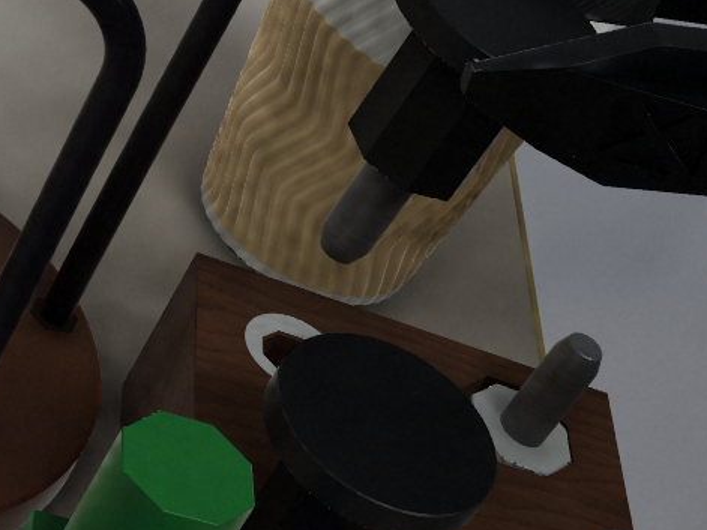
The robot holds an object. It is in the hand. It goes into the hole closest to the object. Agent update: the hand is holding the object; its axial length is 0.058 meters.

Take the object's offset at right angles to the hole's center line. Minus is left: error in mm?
-2.9 mm

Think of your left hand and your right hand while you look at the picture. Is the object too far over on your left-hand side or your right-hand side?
It's too far over on the left-hand side.

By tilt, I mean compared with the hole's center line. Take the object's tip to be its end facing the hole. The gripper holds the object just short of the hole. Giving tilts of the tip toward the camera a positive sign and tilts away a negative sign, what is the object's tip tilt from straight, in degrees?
+2.7°

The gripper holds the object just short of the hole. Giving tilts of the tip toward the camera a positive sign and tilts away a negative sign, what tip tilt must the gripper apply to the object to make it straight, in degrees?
-2.7°

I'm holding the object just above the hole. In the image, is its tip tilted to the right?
No

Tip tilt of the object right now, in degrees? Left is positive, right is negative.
+3.6°

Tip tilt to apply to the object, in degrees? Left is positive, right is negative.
-3.6°

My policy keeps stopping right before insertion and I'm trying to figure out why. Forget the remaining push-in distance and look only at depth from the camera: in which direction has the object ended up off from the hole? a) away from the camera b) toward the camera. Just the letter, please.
b

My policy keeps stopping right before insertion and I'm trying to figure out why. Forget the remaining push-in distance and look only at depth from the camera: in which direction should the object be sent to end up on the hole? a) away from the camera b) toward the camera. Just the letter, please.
a
